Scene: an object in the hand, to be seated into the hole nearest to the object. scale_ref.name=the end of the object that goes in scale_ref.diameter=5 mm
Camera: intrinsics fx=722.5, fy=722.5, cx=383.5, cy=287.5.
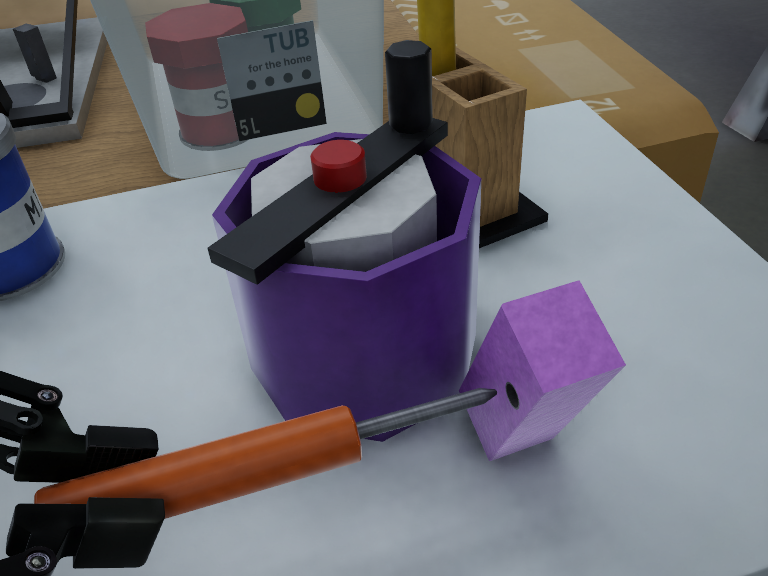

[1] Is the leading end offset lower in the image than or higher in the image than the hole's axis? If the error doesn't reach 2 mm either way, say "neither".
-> Higher

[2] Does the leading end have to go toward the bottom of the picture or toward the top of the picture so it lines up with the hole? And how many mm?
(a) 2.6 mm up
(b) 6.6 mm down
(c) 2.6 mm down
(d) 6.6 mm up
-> c

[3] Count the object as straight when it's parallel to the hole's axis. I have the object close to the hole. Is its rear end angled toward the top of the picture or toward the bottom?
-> Top

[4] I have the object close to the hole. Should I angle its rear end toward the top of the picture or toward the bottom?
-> Bottom

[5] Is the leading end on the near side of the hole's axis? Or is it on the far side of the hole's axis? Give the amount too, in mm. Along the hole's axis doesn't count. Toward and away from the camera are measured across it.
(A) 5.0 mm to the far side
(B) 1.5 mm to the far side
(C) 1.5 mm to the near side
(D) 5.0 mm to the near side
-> A

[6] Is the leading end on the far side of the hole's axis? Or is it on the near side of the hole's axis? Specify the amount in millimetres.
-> 5.0 mm to the far side
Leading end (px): [496, 391]
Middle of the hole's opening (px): [512, 395]
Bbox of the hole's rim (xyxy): [506, 383, 518, 407]
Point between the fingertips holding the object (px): [145, 494]
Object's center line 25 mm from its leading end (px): [419, 413]
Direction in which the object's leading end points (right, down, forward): [0.95, -0.22, 0.24]
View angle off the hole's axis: 69°
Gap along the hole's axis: 2.5 mm
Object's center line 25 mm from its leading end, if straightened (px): [420, 417]
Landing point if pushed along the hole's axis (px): [503, 389]
